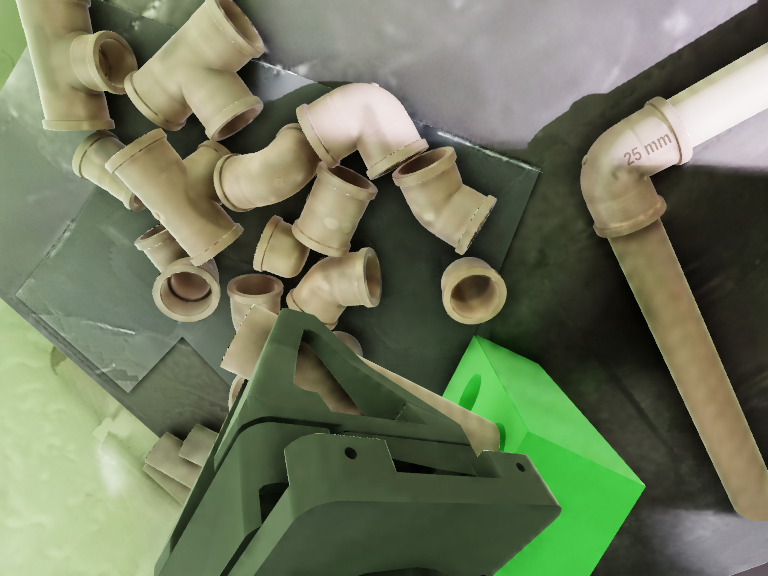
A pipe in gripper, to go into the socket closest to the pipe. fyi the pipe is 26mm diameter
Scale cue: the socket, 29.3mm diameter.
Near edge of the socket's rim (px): [500, 462]
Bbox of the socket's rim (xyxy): [470, 422, 505, 492]
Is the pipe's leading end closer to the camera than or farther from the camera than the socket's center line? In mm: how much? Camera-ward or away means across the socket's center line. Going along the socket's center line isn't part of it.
Farther, 2 mm
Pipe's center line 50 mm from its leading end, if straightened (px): [371, 401]
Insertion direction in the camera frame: [0.90, 0.43, 0.01]
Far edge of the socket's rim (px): [476, 451]
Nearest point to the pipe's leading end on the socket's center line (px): [481, 453]
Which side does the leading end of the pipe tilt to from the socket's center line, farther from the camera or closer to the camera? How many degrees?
Farther, 9°
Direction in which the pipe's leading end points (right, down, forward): [0.87, 0.46, 0.17]
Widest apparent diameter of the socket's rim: 74 px
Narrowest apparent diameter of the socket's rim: 26 px
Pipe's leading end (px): [481, 452]
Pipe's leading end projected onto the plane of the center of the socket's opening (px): [486, 454]
